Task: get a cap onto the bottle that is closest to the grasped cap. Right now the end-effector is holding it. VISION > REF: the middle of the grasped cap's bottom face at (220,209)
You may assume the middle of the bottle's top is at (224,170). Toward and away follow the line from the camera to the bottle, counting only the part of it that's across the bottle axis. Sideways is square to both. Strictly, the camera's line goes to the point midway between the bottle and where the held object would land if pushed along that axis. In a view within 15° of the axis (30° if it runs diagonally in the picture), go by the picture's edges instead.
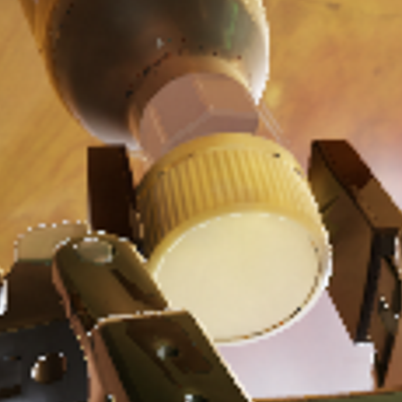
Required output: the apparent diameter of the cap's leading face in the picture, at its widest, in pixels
182
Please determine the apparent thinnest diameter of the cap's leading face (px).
142
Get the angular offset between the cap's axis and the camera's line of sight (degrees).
39
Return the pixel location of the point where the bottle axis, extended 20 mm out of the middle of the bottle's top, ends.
(255,231)
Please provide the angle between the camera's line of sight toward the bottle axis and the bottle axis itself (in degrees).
36
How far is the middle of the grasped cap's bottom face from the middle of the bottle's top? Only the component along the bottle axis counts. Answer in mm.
9.0 mm
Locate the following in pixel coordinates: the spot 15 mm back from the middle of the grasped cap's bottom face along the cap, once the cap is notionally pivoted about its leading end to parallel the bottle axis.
(243,259)
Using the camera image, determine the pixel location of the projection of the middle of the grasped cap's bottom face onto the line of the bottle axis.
(237,196)
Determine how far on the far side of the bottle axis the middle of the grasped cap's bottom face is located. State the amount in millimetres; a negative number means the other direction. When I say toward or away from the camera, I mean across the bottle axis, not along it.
0.9
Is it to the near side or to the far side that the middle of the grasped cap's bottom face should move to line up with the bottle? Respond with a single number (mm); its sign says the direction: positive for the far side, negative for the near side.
-0.9
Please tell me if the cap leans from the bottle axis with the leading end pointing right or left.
right
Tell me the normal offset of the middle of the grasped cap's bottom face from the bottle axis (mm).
3.9
